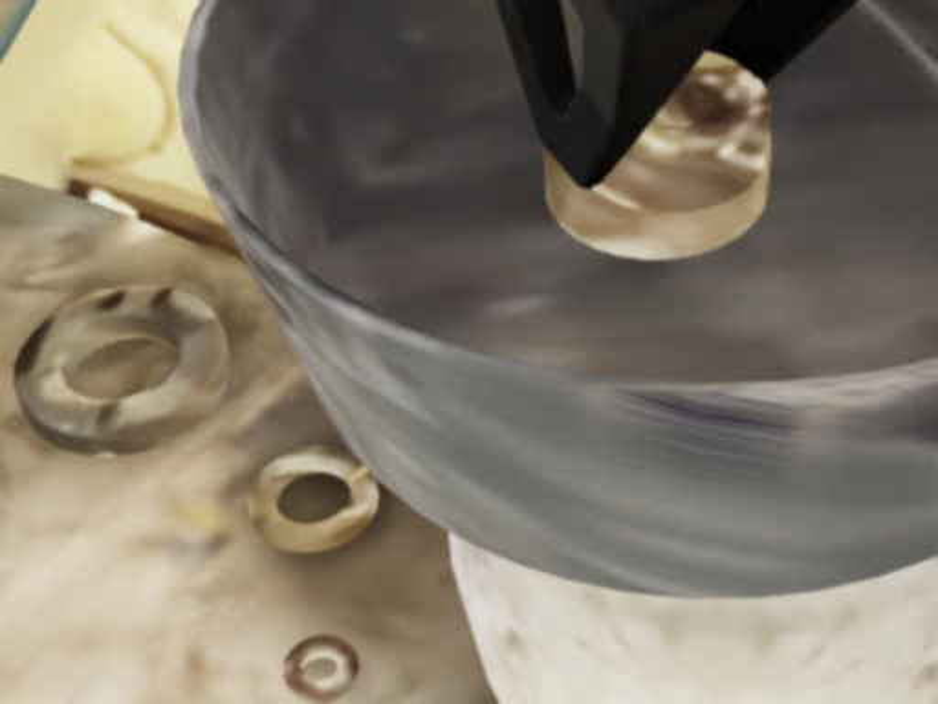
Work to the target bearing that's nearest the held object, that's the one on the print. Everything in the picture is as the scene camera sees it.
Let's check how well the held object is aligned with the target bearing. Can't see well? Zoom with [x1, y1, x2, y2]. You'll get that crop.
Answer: [460, 0, 910, 450]
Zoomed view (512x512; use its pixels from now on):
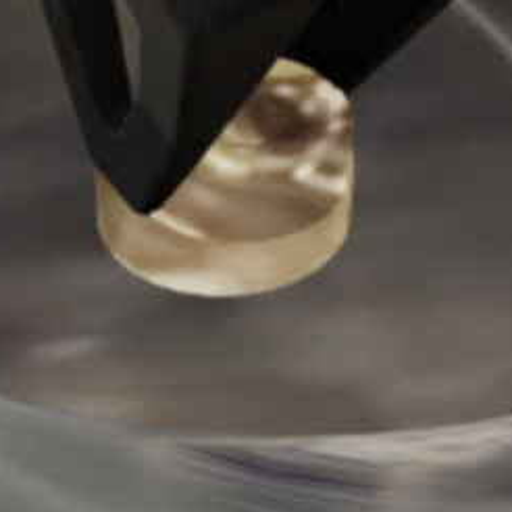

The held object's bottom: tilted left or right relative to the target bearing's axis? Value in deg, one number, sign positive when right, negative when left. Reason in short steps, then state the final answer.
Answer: Bottom at (237, 171)
10 mm back along its center line: (239, 118)
If it were straight, that would be at (238, 117)
The difference has a component of 1.0 px right
At about 6.7 px/mm, that's 1.0 / 6.7 = 0.1 mm
Its top leans asin(0.1 / 10) = 1° that way, so its bottom points left
So: -1

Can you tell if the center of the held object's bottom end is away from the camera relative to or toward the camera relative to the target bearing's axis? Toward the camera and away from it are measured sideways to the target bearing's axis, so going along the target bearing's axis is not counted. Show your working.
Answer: Bottom at (237, 171), target bearing at (223, 162)
Gap along the axis ≈ 0.5 mm
Pushed straight on, it lands at (237, 173)
Its miss has a component of 11.8 px toward the camera
Scale that way ≈ 3.94 px/mm
Offset = 11.8 / 3.94 = 3.0 mm
So: toward

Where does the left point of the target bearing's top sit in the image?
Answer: (94, 163)

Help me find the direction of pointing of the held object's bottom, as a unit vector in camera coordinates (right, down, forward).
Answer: [0.06, 0.71, 0.70]

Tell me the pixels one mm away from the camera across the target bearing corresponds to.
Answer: 3.9
